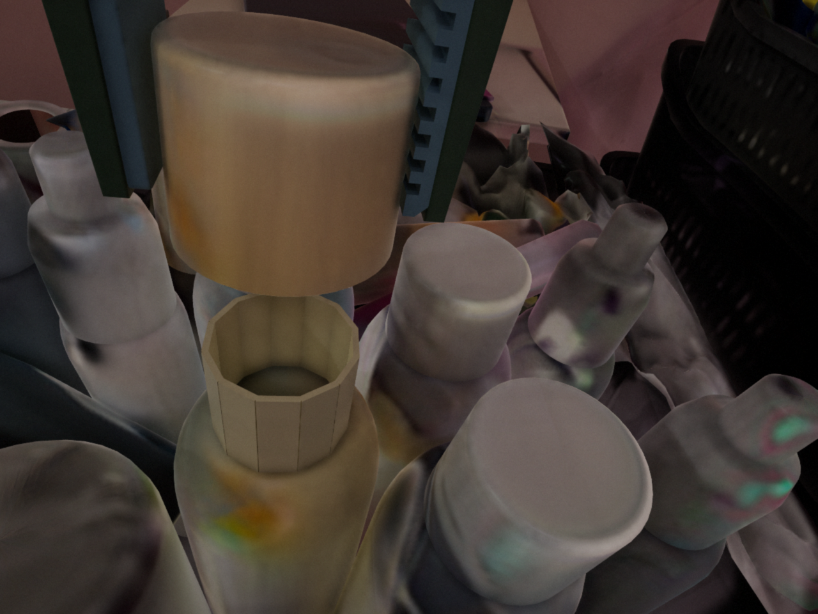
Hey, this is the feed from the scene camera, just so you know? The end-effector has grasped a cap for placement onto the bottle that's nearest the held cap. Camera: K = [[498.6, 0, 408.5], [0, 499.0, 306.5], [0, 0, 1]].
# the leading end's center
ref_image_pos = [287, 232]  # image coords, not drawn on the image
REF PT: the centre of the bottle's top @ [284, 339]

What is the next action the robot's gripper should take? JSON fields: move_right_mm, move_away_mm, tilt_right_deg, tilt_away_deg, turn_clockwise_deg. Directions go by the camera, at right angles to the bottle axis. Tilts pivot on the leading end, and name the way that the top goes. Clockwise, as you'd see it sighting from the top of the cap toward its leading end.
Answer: {"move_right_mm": -0.2, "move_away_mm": -2.1, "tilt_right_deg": 0, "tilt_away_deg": -5, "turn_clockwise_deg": 0}
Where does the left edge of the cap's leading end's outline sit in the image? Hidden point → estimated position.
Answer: [171, 226]
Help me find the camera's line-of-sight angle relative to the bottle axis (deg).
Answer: 42
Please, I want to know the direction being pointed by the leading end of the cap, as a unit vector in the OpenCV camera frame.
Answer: [-0.17, 0.77, 0.61]
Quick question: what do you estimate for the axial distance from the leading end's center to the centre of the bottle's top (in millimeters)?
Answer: 27.2
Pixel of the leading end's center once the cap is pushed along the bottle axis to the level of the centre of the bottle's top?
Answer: [285, 331]
